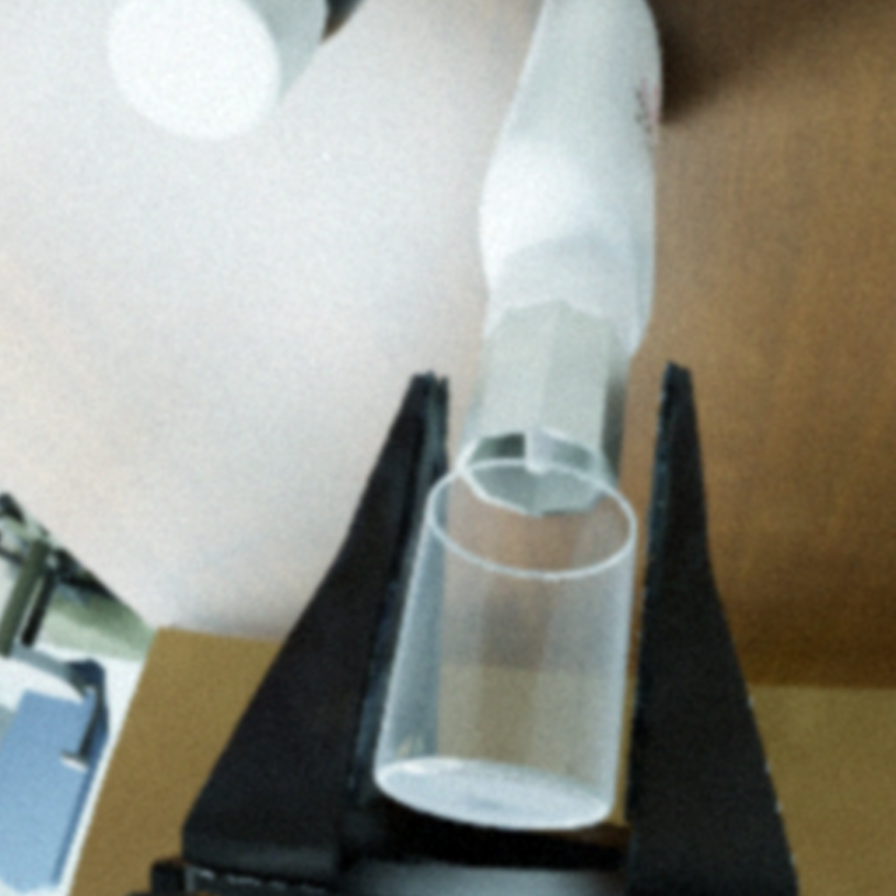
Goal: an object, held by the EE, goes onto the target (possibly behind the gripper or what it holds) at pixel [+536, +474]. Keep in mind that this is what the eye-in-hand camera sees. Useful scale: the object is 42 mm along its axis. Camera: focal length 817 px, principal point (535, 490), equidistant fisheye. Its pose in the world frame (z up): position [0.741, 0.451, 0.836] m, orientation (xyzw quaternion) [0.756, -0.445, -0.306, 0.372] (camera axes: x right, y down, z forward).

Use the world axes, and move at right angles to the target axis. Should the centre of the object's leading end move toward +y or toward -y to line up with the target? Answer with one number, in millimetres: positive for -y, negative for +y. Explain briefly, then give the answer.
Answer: Move to the right ≈ -0.5 mm, along [0.34, -0.94, 0.00]
Move further from the camera ≈ 2.3 mm, along [-0.94, -0.34, 0.00]
y: -0.5 × -0.94 + 2.3 × -0.34 = -0.3 mm
Answer: +0.3
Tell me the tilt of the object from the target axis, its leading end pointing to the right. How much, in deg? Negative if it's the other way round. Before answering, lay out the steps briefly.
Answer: Leading end at (531, 522)
30 mm back along its center line: (504, 715)
If it were straight, that would be at (500, 718)
The difference has a component of 2.9 px to the right
At about 7.72 px/mm, that's 2.9 / 7.72 = 0.4 mm
Its rear end leans asin(0.4 / 30) = 1° that way, so its leading end points to the left
Answer: -1
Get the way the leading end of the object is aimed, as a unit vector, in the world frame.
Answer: [-0.05, 0.00, -1.00]
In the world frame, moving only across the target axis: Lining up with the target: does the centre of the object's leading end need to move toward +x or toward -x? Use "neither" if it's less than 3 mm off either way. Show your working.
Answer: Move to the right ≈ -0.5 mm, along [0.34, -0.94, 0.00]
Move further from the camera ≈ 2.3 mm, along [-0.94, -0.34, 0.00]
x: -0.5 × 0.34 + 2.3 × -0.94 = -2.3 mm
Answer: neither
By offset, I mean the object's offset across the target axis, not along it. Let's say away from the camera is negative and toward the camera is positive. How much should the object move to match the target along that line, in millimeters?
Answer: -2.3 mm
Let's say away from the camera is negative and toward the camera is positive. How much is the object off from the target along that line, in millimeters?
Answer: +2.3 mm
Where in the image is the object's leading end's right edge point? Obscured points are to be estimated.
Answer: (635, 537)
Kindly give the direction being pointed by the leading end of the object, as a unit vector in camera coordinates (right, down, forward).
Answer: [0.12, -0.81, 0.57]
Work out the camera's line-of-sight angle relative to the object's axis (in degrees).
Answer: 57°
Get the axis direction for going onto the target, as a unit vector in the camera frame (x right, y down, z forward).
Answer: [0.13, -0.83, 0.54]
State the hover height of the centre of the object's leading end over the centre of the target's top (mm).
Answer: 10.0 mm
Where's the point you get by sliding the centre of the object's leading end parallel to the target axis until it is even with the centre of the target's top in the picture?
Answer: (540, 466)
